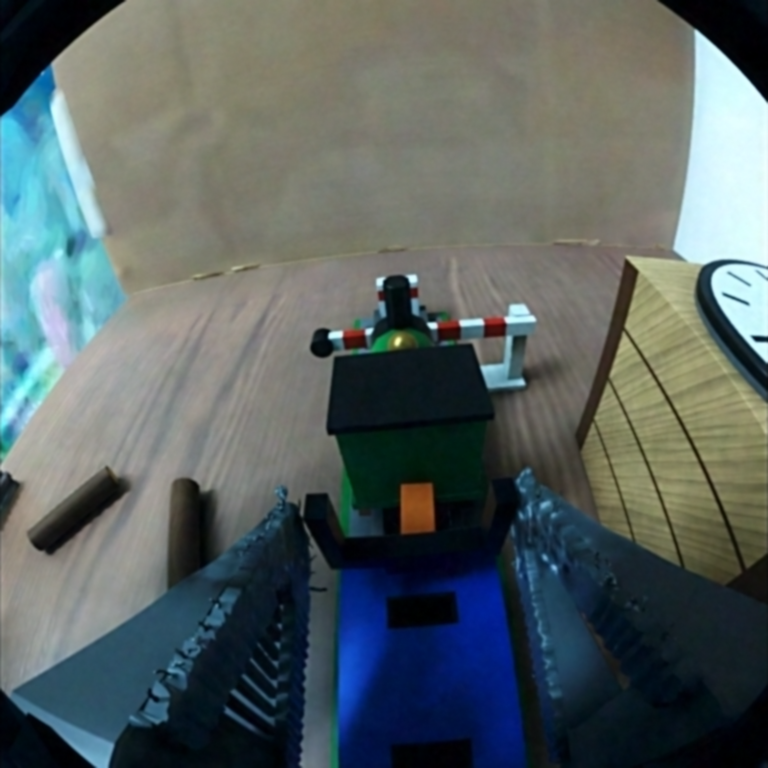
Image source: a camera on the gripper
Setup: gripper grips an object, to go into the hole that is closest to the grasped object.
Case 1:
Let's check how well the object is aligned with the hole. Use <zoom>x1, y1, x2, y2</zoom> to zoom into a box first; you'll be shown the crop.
<zoom>300, 500, 520, 720</zoom>
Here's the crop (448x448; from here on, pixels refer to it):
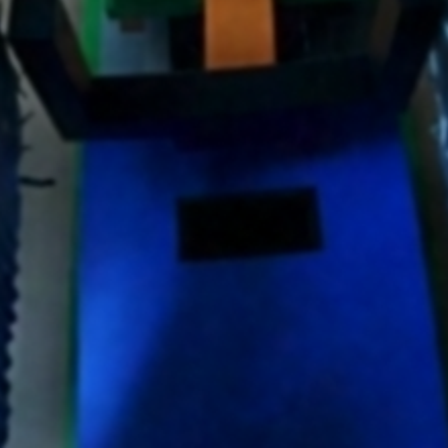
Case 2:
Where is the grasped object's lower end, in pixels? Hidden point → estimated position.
(235, 132)
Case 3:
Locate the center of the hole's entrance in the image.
(248, 224)
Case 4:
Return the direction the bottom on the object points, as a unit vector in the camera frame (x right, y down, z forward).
[0.10, 0.75, 0.65]
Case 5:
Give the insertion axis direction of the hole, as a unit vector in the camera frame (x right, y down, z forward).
[0.10, 0.74, 0.66]
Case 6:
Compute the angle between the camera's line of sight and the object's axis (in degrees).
22.2 degrees
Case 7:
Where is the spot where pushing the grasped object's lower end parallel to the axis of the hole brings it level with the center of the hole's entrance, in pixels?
(236, 145)
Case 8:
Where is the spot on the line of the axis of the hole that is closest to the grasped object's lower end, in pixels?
(247, 214)
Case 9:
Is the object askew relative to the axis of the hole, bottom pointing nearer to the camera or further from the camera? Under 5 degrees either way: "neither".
neither
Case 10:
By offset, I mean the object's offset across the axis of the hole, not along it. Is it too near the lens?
No
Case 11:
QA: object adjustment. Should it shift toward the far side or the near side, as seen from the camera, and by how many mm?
Near side, 14.8 mm
